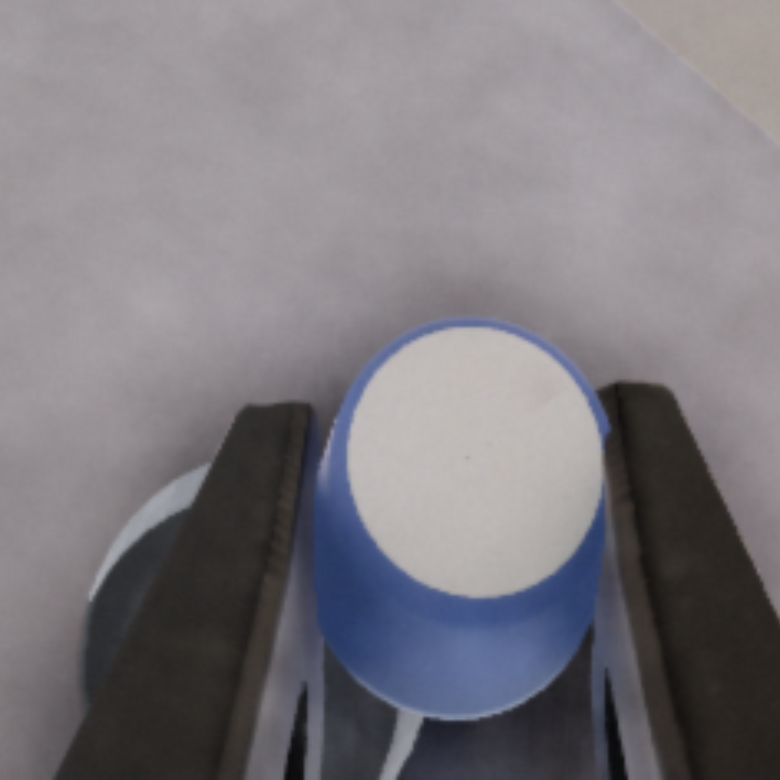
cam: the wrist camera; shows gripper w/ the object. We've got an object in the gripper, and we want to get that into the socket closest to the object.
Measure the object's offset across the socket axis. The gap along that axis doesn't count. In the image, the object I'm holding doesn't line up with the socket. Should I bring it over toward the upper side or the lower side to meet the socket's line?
lower

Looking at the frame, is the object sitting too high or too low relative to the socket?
Too high

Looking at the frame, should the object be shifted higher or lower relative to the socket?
Lower

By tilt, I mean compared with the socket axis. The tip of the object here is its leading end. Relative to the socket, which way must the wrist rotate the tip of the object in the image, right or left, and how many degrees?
Left, 10.0 degrees

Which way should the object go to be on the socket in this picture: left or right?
left

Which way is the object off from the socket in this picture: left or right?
right
